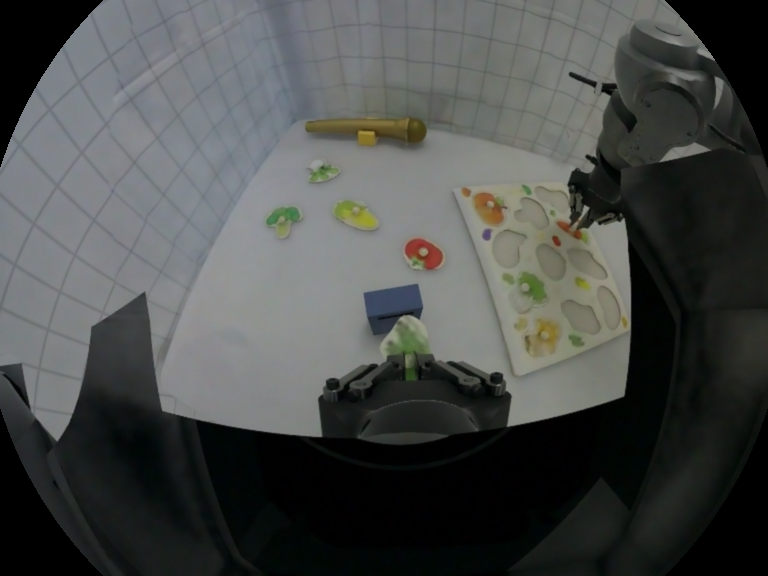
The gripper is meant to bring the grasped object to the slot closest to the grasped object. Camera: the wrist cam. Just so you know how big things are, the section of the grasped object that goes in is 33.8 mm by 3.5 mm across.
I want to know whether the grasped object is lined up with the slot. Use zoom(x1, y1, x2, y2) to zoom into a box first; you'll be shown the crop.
zoom(340, 260, 470, 390)
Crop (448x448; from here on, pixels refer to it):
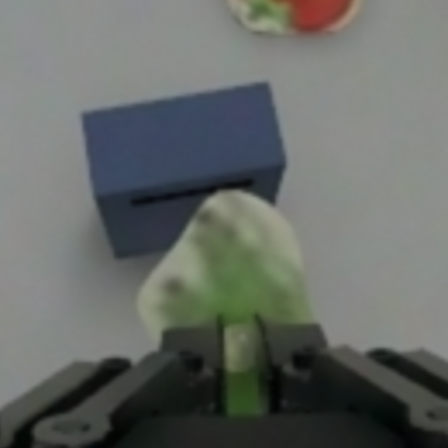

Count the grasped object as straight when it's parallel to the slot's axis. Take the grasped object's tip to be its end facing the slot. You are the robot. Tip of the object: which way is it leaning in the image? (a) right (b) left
a

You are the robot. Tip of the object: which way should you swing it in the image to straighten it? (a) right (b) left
b

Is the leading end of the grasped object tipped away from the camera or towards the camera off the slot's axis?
Towards

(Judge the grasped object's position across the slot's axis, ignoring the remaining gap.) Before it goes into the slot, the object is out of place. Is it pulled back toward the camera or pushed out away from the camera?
Pulled back

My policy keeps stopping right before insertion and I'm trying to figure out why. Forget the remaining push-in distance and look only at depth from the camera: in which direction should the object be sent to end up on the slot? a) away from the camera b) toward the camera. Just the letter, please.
a

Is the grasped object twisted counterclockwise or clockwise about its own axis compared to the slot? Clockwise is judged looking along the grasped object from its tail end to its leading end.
Counterclockwise

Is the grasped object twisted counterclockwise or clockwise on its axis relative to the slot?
Counterclockwise
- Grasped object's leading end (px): (229, 191)
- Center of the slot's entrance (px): (193, 192)
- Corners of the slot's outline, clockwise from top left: (130, 199), (255, 178), (254, 185), (132, 206)
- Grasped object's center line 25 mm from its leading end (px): (237, 287)
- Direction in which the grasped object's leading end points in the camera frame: [-0.08, -0.98, 0.20]
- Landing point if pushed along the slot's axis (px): (221, 153)
